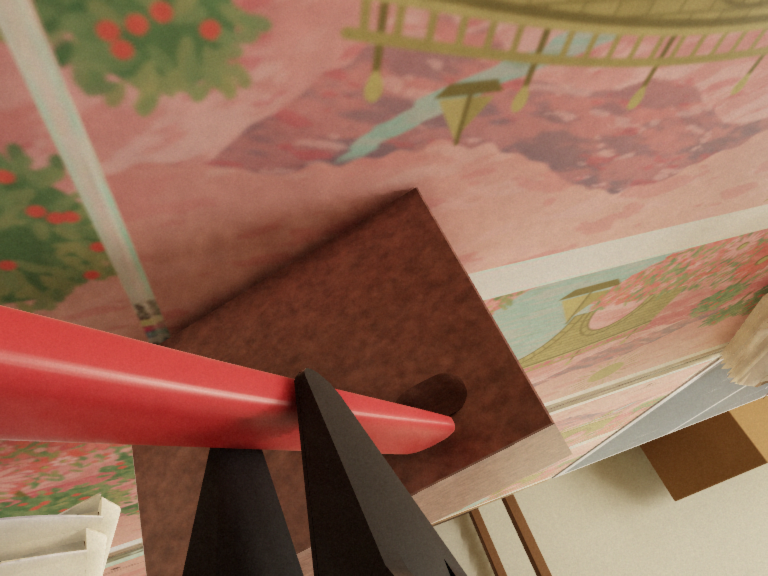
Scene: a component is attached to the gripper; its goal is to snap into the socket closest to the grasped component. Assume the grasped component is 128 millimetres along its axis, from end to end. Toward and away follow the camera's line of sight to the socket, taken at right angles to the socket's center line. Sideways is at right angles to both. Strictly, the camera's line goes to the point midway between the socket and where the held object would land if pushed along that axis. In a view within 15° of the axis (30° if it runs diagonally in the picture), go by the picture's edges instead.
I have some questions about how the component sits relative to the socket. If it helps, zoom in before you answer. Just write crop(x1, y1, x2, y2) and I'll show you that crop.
crop(320, 330, 530, 540)
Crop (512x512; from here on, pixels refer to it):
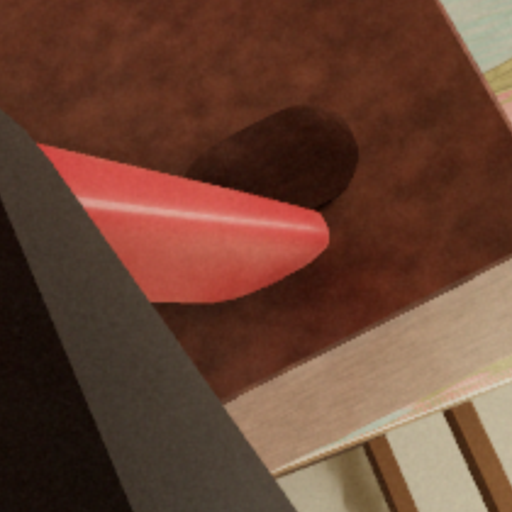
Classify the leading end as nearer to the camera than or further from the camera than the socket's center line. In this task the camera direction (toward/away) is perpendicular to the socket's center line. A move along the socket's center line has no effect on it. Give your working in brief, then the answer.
Leading end at x=281, y=260, socket at x=267, y=175
Gap along the axis ≈ 4.1 mm
Pushed straight in, it lands at x=292, y=265
Its miss has a component of 65.0 px nearer to the camera
Scale that way ≈ 9.49 px/mm
Offset = 65.0 / 9.49 = 6.8 mm
Answer: nearer
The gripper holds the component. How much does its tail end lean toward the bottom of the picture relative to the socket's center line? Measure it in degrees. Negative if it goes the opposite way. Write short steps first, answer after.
Leading end at x=281, y=260
30 mm back along its center line: x=149, y=241
If it were straight, that would be at x=167, y=205
The difference has a component of 41.0 px toward the bottom of the picture
At about 13.35 px/mm, that's 41.0 / 13.35 = 3.1 mm
Its tail end leans asin(3.1 / 30) = 6° that way, so its leading end points toward the top of the picture
Answer: 6
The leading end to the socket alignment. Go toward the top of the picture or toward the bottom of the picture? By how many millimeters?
up, 6.5 mm
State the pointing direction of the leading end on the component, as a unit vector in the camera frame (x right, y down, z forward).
[0.42, 0.30, 0.86]
